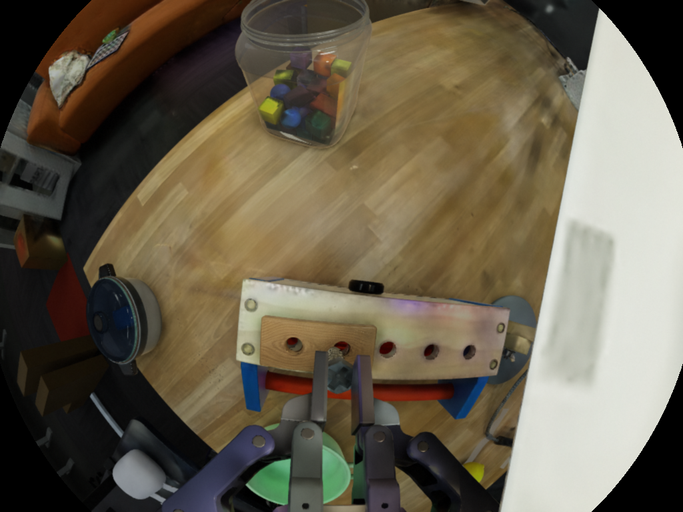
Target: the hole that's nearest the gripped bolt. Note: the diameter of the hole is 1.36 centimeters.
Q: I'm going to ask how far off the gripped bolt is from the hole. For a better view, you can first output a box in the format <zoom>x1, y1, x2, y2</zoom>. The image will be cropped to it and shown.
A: <zoom>280, 310, 380, 410</zoom>
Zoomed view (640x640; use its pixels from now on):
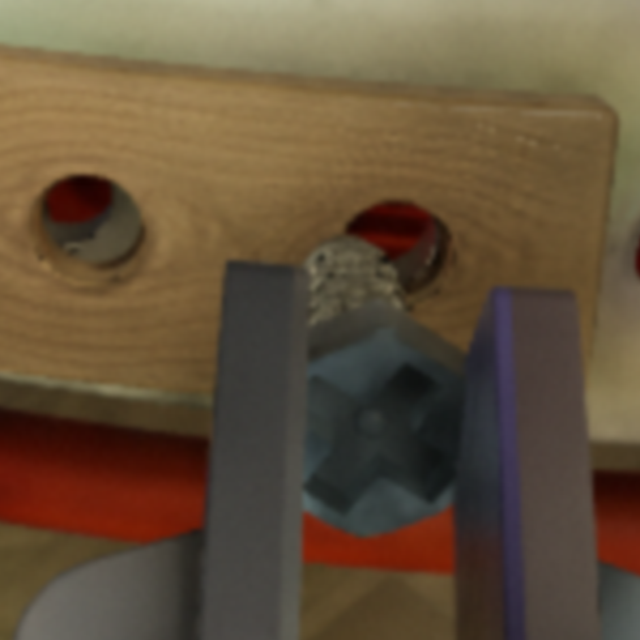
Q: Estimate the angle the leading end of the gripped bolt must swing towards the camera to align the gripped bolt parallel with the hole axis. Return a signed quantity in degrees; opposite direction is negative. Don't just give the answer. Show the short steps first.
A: If it were straight, the gripped bolt would be seen about 18° from end-on
It's seen about 18° from end-on
Its rear end leans 18 - 18 = 0°
Answer: 0
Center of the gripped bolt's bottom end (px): (343, 266)
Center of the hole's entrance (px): (395, 256)
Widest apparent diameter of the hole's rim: 115 px
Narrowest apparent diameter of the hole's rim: 106 px
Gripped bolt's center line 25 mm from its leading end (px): (357, 339)
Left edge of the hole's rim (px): (338, 266)
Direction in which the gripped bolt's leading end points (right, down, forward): [-0.08, 0.08, 0.99]
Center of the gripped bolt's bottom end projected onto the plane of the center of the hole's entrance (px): (341, 253)
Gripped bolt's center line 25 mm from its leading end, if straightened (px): (353, 342)
